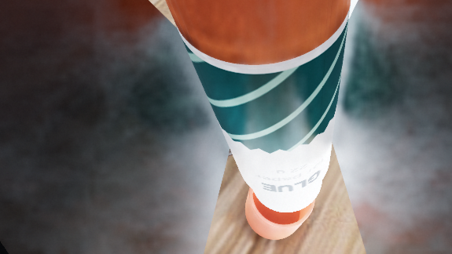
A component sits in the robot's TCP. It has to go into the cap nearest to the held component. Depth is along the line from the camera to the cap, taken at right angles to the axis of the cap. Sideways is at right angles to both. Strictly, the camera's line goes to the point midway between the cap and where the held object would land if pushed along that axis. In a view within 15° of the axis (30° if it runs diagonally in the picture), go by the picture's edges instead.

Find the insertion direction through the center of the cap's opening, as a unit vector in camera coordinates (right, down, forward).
[-0.14, 0.54, 0.83]

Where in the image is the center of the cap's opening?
(282, 193)

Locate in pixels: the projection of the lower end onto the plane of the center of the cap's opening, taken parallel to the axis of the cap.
(273, 200)

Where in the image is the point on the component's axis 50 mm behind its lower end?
(275, 99)

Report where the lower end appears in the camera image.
(286, 176)

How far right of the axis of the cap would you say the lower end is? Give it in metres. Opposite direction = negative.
-0.0017

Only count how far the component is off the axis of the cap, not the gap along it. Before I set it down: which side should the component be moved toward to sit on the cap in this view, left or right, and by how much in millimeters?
Right, 1.7 millimeters

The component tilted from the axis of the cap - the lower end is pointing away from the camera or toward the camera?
Away

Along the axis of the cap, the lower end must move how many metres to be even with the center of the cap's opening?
0.0289 m

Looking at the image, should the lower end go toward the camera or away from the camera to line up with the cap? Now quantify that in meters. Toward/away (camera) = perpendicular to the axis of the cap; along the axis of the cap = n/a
Away, 0.0045 m

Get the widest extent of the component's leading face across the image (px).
71 px

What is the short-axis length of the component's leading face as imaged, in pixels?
69 px

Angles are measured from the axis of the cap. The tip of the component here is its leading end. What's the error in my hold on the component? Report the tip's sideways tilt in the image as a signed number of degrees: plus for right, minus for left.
11°

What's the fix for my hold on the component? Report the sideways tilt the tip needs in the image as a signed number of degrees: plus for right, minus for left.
-11°

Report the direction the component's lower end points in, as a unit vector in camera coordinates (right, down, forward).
[0.08, 0.54, 0.84]

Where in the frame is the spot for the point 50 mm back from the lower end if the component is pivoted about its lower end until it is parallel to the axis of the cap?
(325, 99)

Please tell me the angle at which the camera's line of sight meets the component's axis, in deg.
19°
